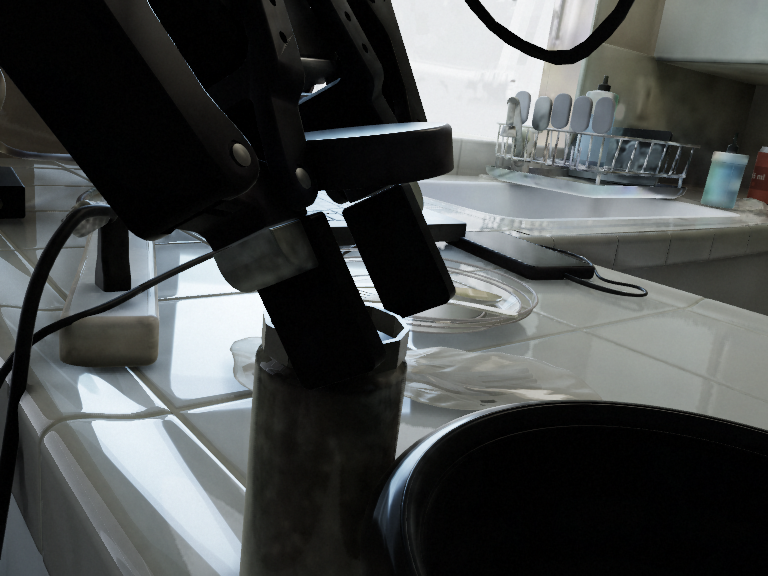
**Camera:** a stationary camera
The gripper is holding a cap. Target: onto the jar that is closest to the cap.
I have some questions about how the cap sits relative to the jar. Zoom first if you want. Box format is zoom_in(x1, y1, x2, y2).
zoom_in(190, 40, 500, 350)
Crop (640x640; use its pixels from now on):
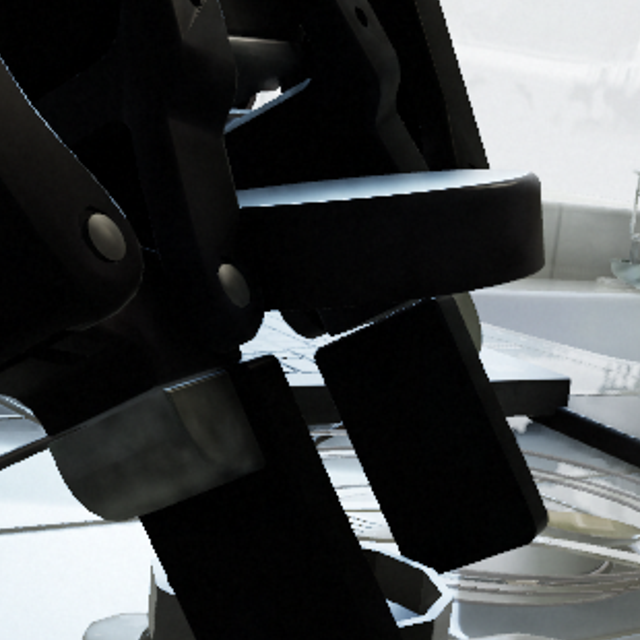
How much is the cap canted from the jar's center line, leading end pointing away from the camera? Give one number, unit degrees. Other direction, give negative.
1
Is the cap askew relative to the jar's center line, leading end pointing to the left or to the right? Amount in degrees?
right, 12°
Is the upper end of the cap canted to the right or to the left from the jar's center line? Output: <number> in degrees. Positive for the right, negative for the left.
-12
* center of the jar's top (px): [303, 577]
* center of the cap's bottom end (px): [359, 280]
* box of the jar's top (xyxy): [151, 532, 451, 632]
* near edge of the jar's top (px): [296, 631]
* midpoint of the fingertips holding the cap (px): [416, 629]
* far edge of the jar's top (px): [309, 534]
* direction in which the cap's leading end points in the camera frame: [0.09, 0.95, 0.28]
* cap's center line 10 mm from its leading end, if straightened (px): [369, 196]
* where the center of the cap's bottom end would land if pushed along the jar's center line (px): [327, 579]
